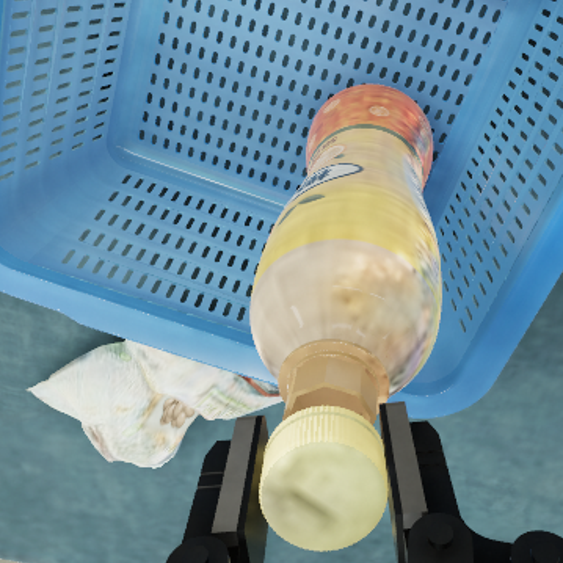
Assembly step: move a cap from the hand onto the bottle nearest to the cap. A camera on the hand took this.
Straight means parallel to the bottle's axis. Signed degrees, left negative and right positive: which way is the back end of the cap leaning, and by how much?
+4°
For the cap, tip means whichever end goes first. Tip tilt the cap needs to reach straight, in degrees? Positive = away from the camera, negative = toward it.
-14°
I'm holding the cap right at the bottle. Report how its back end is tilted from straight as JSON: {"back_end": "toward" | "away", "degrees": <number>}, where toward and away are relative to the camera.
{"back_end": "toward", "degrees": 14}
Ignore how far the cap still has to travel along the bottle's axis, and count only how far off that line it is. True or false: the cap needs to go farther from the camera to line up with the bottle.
False
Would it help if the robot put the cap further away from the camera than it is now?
No
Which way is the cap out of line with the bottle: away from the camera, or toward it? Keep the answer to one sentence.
It is out of line away from the camera.
